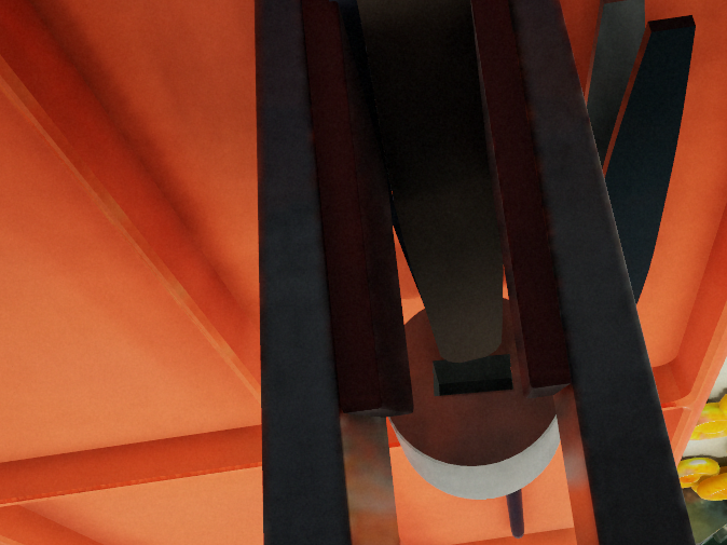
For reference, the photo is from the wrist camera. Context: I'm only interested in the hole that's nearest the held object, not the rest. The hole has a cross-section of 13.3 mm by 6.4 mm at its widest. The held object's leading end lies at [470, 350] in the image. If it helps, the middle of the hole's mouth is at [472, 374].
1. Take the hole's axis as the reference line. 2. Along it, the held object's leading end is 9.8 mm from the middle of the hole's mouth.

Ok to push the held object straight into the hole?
Not yet. Roll the held object 9° clockwise, as seen from its tail end. Then guide it straight in.
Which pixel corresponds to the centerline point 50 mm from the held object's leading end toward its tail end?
[433, 157]
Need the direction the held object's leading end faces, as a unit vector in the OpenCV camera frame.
[0.09, 0.55, 0.83]
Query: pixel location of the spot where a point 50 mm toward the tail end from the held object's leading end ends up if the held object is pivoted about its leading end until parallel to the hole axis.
[436, 159]
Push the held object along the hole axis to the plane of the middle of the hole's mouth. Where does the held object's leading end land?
[475, 374]
